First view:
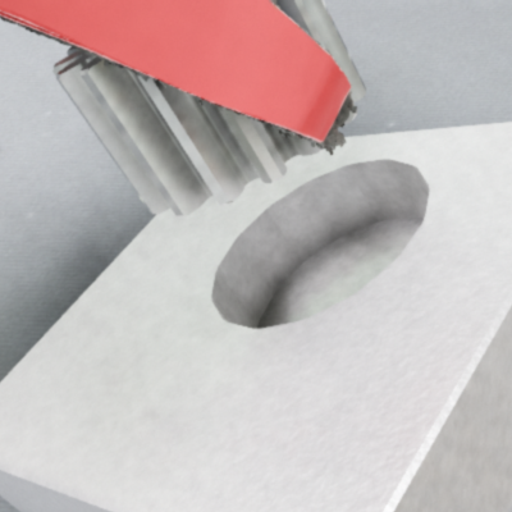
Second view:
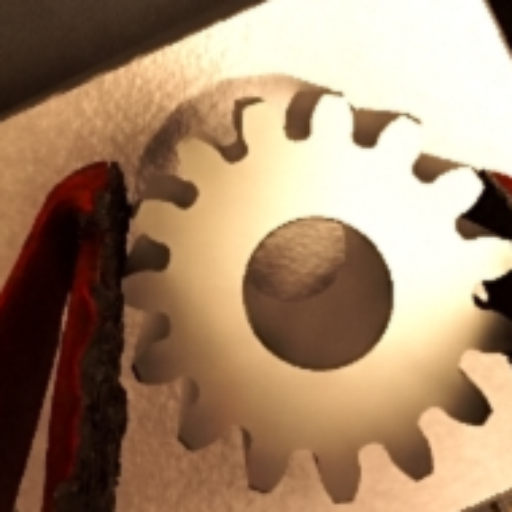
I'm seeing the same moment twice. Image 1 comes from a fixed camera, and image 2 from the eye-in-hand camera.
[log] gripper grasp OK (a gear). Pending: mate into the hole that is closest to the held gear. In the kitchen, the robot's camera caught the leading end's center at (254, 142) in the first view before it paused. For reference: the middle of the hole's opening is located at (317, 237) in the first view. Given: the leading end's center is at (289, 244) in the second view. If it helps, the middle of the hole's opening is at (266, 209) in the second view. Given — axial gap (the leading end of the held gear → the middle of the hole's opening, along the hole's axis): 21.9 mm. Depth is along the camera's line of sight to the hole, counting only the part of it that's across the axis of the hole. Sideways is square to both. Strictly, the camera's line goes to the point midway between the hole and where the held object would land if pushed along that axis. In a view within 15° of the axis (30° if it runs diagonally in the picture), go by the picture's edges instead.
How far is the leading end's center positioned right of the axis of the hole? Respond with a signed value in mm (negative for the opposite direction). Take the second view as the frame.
0.3
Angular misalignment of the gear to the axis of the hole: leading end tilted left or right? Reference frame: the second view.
Right
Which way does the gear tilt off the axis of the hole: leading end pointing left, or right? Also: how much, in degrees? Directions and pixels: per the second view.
3 degrees right
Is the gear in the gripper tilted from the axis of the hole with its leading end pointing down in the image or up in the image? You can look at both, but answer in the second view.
Down
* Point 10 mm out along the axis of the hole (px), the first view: (289, 196)
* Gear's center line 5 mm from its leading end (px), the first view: (239, 117)
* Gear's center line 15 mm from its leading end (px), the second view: (304, 269)
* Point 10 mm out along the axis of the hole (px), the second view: (275, 223)
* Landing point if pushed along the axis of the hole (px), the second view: (268, 209)
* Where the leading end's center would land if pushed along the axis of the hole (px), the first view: (318, 238)
